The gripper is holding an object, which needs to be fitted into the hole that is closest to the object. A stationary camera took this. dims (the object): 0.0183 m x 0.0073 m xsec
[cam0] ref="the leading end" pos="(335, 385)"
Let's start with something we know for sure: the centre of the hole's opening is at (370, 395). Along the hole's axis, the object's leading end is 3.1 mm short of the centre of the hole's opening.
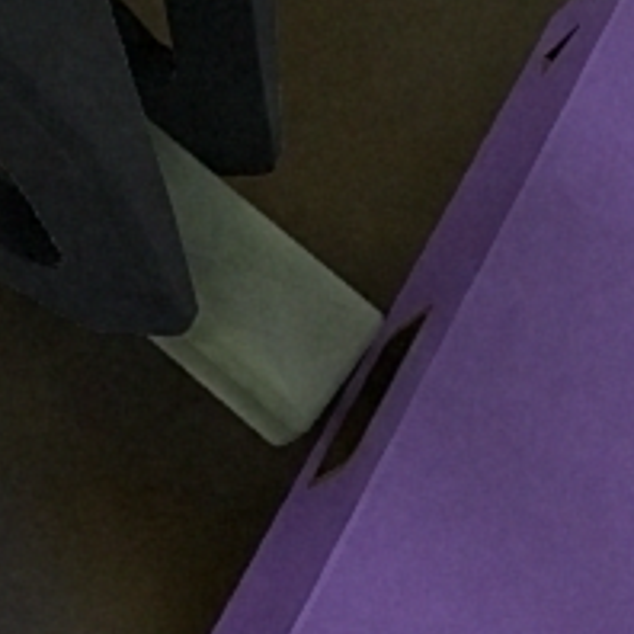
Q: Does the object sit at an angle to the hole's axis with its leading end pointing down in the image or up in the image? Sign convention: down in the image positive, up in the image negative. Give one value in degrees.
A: +5

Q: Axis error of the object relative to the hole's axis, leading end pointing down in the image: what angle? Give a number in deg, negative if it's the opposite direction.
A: +5

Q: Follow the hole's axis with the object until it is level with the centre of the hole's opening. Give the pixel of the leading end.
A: (360, 402)

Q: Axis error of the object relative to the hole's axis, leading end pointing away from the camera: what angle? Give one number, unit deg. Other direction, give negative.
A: -2

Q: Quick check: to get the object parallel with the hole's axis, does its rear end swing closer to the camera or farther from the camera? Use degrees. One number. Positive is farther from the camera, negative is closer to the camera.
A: -2

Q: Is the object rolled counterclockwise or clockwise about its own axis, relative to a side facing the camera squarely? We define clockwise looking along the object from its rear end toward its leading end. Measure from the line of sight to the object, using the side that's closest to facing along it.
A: counterclockwise

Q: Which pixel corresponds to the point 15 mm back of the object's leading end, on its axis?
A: (227, 293)

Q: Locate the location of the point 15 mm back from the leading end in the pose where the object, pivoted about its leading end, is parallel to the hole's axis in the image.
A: (220, 304)
